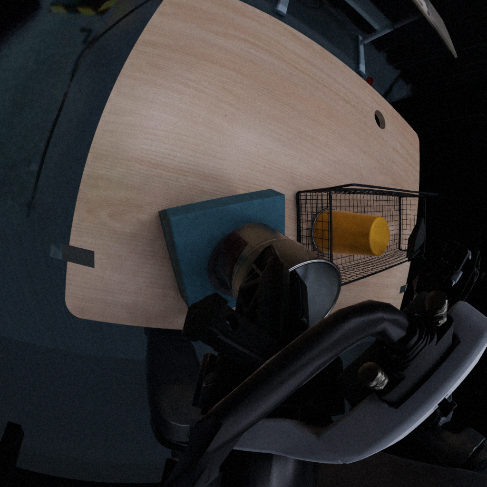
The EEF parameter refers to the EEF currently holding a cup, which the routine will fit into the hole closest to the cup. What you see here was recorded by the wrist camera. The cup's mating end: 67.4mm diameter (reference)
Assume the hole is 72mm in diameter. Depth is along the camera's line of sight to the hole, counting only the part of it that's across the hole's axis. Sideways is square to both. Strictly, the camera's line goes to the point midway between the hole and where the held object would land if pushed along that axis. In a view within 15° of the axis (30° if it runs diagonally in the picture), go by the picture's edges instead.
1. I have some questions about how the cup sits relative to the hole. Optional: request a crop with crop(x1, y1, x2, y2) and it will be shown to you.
crop(160, 150, 360, 350)
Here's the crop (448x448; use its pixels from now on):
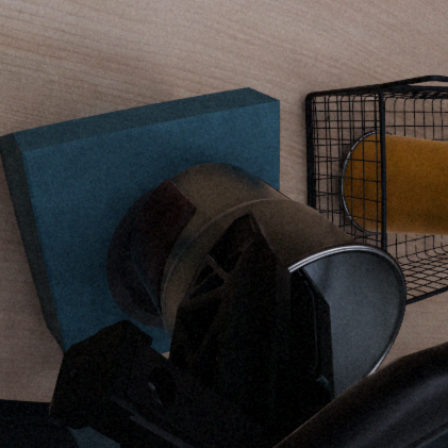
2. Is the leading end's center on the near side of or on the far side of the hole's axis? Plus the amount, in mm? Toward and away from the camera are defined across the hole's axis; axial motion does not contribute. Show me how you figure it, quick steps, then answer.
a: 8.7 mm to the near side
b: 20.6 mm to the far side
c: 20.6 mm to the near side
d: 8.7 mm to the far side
Leading end at [202, 231], hole at [192, 254]
Gap along the axis ≈ 18.9 mm
Pushed straight in, it lands at [184, 213]
Its miss has a component of 35.2 px to the near side
Scale that way ≈ 1.71 px/mm
Offset = 35.2 / 1.71 = 20.6 mm
Final answer: c
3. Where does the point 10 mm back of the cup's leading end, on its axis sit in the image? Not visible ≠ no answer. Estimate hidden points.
[212, 242]
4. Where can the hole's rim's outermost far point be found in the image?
[230, 293]
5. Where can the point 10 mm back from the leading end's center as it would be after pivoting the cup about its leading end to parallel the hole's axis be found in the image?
[213, 241]
